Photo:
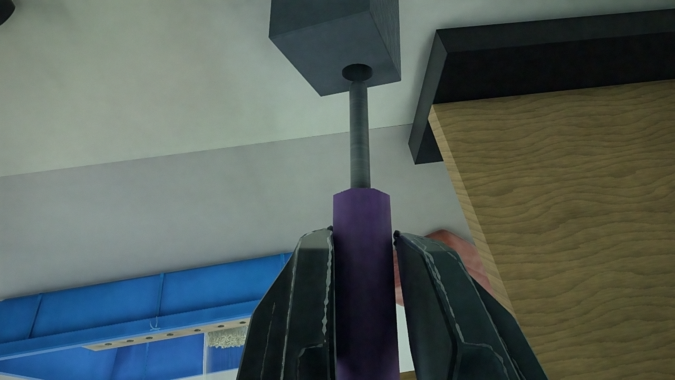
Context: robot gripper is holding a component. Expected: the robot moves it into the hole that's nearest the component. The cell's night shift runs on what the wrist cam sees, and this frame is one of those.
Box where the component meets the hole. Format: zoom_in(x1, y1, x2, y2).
zoom_in(270, 50, 400, 180)
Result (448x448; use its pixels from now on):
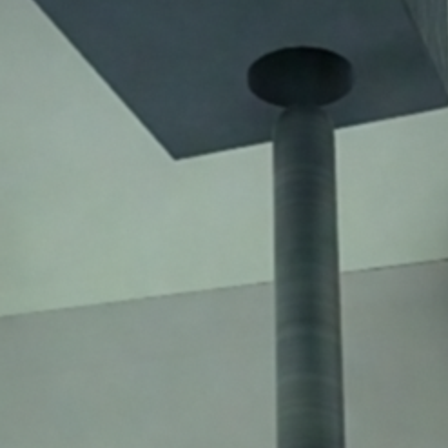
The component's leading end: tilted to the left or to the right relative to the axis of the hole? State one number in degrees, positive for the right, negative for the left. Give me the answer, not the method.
-1
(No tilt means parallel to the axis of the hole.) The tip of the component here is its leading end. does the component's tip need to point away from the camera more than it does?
no
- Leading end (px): [302, 110]
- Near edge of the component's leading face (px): [302, 92]
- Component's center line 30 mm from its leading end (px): [309, 386]
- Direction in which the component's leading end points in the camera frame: [0.00, -0.92, 0.40]
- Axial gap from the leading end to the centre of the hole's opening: 3.2 mm
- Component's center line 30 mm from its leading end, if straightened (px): [302, 404]
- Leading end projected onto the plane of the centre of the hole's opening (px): [303, 80]
